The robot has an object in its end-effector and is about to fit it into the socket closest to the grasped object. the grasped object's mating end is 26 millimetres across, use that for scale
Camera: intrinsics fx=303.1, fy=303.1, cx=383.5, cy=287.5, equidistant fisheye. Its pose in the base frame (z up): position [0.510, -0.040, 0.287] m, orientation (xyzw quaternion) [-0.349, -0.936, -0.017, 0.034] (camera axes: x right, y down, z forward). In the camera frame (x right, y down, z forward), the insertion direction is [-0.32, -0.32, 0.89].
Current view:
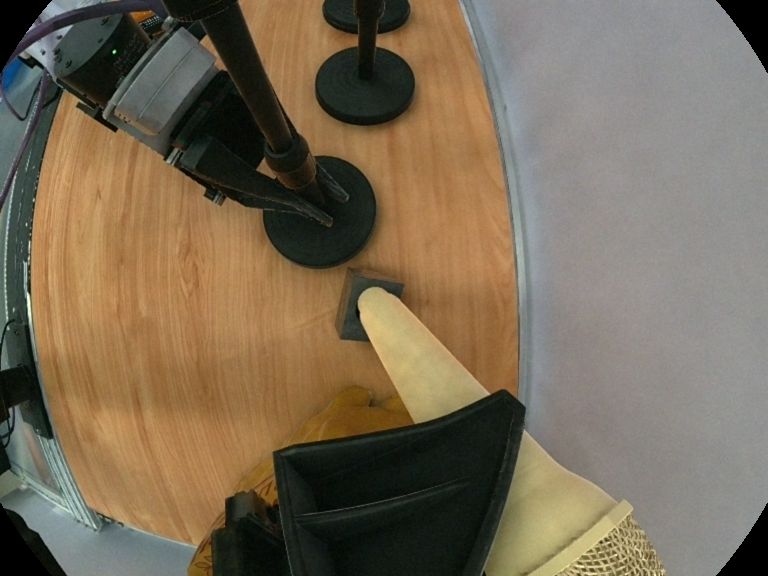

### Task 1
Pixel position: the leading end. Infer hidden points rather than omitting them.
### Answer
(373, 301)

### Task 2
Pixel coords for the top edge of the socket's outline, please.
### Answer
(372, 293)

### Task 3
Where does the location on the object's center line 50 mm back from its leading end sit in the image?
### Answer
(395, 332)

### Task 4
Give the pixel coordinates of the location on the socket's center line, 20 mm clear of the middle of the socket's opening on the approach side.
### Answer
(380, 319)

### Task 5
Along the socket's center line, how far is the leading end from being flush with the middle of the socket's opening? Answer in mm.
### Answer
4.3 mm

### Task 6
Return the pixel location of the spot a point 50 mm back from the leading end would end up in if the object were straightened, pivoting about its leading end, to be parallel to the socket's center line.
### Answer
(396, 330)

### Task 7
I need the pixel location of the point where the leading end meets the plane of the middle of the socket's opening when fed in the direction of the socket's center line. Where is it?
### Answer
(371, 299)

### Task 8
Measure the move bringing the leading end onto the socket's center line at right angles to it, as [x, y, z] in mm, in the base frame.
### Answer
[4.7, 6.2, -2.7]

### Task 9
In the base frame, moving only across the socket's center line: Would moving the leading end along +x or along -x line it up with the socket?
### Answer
+x

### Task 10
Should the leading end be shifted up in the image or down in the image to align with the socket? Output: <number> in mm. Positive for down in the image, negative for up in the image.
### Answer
8.2

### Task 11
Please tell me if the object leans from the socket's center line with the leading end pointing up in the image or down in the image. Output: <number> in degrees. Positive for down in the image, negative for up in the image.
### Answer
-1.7

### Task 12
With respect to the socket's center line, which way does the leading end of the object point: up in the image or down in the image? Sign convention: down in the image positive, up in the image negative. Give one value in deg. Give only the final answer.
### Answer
-1.7

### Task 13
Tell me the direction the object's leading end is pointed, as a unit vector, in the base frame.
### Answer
[-0.04, -0.41, -0.91]

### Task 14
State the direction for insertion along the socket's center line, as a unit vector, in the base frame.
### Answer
[-0.01, -0.40, -0.92]

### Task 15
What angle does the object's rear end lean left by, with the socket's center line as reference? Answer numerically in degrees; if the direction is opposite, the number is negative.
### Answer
1.1
